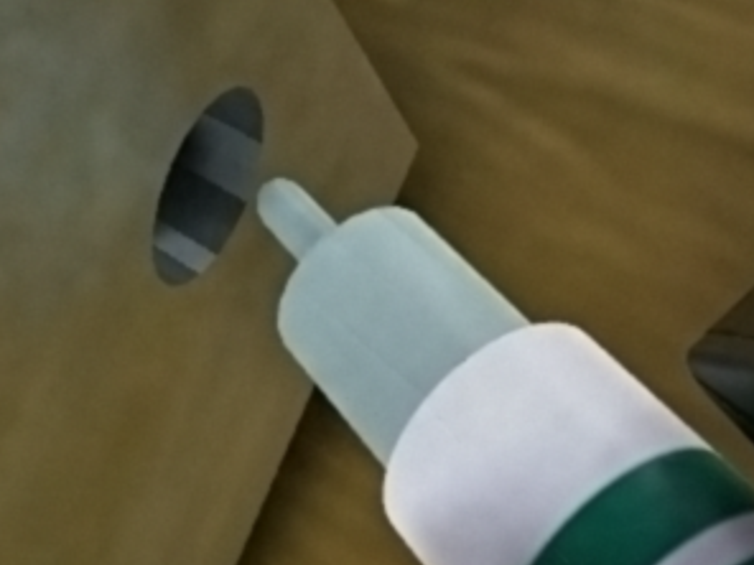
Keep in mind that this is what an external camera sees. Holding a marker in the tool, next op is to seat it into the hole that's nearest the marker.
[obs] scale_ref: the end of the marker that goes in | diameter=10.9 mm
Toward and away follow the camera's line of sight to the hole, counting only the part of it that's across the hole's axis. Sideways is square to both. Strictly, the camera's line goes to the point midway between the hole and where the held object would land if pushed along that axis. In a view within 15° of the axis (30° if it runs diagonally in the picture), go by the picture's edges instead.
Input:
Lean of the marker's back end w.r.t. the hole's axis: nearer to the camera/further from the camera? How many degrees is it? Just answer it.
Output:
15° nearer

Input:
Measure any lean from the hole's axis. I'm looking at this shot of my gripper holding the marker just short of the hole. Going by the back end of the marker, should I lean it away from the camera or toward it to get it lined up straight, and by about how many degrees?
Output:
Away from the camera, 15°

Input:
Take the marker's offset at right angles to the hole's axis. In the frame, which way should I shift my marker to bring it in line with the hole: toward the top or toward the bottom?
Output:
bottom

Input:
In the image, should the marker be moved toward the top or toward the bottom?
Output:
Bottom

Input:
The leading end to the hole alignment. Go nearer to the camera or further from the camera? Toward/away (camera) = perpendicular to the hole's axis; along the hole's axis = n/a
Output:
Nearer

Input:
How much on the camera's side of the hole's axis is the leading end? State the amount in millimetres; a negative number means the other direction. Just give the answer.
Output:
-1
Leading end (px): [266, 188]
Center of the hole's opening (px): [210, 185]
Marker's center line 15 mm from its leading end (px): [450, 387]
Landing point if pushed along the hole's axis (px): [227, 166]
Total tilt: 23°
